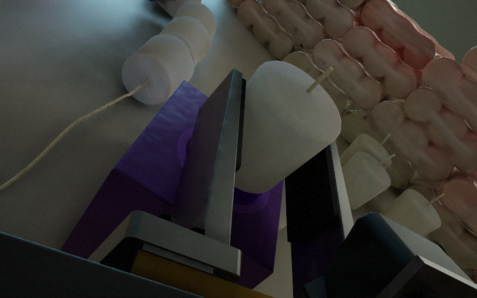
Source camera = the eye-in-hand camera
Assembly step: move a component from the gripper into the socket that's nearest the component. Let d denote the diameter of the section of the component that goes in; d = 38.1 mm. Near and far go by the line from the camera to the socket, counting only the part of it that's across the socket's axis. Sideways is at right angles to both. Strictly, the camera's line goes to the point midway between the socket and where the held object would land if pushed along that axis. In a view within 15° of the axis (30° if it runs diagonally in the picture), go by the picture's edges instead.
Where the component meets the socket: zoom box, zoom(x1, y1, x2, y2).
zoom(150, 20, 400, 270)
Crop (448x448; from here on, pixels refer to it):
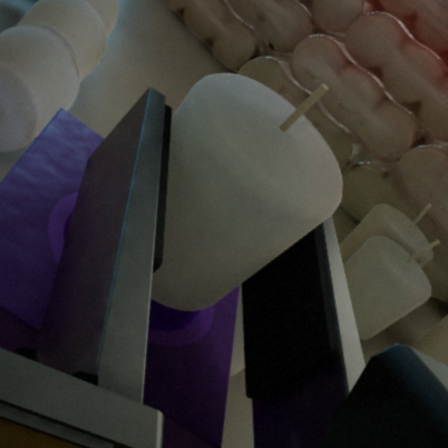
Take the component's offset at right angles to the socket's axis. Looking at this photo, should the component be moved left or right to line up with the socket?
It should be moved left.
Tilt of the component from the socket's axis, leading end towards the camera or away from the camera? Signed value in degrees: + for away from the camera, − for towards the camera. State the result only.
8
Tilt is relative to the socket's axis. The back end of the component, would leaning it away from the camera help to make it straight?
Yes
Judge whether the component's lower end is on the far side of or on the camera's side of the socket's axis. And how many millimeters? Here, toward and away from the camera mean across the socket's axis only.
Far side, 6 mm
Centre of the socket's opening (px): [135, 263]
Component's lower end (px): [164, 253]
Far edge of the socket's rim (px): [163, 233]
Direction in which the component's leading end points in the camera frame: [-0.53, 0.58, 0.62]
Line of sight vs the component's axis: 51 degrees
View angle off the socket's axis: 56 degrees
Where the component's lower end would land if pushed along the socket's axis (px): [154, 263]
